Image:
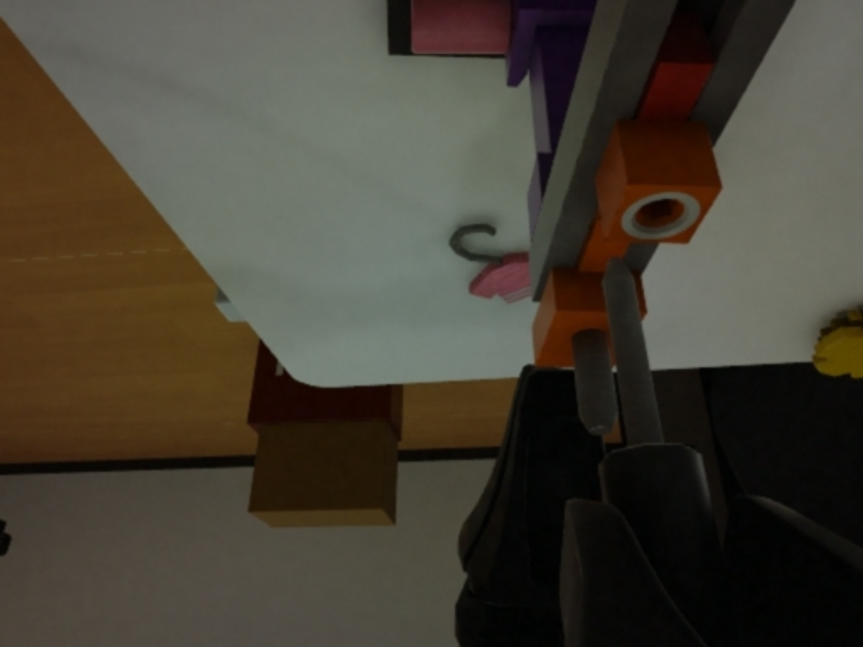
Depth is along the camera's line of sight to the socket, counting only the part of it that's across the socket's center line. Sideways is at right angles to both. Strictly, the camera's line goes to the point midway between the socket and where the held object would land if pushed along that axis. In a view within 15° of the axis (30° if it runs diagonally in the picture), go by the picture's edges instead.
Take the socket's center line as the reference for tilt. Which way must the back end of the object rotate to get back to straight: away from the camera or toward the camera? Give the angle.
Toward the camera, 4°

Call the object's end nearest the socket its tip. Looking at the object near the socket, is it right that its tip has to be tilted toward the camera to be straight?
No

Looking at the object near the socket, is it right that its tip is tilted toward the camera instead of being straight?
Yes

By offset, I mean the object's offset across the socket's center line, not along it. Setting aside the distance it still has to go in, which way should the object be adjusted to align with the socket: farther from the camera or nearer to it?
Nearer

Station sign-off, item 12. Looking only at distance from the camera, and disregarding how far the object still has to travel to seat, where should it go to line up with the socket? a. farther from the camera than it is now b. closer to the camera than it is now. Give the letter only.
b

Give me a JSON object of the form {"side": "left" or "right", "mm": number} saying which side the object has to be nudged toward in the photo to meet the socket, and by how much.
{"side": "right", "mm": 10.0}

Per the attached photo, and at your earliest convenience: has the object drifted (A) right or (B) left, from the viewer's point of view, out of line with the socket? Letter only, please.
B
